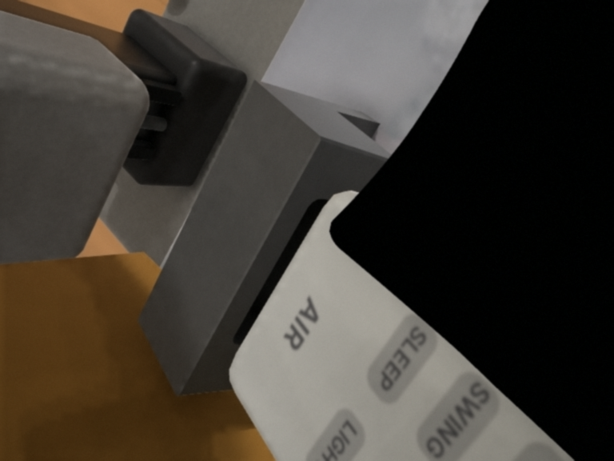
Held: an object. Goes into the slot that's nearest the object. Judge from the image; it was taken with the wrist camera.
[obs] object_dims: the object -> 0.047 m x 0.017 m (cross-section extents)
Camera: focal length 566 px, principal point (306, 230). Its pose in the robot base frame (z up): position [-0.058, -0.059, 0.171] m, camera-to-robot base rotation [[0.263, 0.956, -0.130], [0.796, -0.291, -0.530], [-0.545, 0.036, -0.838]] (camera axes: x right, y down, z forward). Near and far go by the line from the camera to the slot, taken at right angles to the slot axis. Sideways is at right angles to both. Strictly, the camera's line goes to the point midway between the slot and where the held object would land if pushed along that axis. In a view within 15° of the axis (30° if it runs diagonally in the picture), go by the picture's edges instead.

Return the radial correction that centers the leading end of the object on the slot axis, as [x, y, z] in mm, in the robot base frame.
[15.4, -8.9, -26.2]
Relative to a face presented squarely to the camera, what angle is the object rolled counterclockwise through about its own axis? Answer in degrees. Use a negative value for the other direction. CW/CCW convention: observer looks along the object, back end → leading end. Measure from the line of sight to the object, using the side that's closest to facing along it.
30
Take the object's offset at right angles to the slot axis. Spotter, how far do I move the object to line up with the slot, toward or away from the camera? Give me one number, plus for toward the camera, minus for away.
-31.7 mm
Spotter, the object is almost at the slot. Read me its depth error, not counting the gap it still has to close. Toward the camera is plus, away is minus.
+31.7 mm
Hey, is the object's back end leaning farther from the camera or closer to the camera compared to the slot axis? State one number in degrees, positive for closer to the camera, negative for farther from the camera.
0
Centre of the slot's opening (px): (294, 277)
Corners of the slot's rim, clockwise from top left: (314, 196), (362, 207), (278, 343), (229, 345)
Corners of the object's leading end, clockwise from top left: (329, 185), (385, 200), (280, 364), (221, 367)
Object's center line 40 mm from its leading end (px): (441, 451)
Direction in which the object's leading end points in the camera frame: [-0.54, -0.57, 0.62]
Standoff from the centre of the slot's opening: 25.5 mm
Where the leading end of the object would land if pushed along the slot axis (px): (242, 212)
